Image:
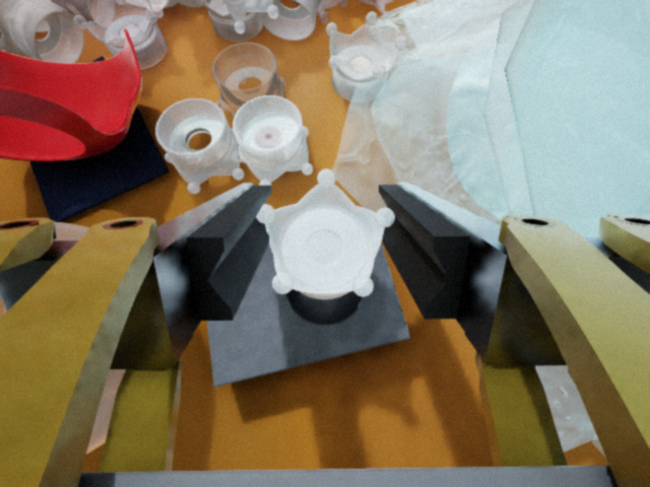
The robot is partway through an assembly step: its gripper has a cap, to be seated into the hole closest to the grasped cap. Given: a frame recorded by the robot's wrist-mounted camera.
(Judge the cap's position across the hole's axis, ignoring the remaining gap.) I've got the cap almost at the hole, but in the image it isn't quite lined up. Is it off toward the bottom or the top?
top
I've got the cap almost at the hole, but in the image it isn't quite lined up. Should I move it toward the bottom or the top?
bottom
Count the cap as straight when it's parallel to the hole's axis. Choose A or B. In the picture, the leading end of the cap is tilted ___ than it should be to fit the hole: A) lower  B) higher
A
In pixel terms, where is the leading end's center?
(324, 257)
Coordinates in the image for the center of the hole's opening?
(324, 283)
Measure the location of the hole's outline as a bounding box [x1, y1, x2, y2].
[284, 244, 365, 324]
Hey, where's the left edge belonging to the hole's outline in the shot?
(284, 283)
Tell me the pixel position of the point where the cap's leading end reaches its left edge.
(282, 257)
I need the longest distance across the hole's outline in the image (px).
81 px
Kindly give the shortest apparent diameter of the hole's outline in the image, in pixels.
79 px
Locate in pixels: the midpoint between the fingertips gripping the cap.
(325, 207)
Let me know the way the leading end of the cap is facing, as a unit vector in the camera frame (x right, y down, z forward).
[0.00, 0.35, 0.94]
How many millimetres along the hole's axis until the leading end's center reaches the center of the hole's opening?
Hard to tell from nearly end-on: probably 9 to 26 mm. A look from the side would settle it.
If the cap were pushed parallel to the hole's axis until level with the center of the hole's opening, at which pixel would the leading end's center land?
(324, 264)
